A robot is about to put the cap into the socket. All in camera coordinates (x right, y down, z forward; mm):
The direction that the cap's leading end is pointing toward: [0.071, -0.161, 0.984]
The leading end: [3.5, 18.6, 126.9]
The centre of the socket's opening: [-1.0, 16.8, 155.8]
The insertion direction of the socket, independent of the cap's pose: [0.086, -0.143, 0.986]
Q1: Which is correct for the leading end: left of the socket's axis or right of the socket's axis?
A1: Right

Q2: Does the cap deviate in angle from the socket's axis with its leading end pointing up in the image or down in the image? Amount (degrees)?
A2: 1° up

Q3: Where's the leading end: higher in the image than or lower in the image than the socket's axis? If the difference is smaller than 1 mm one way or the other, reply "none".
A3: Higher

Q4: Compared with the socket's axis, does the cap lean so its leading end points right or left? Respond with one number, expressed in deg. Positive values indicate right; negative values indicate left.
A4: -1
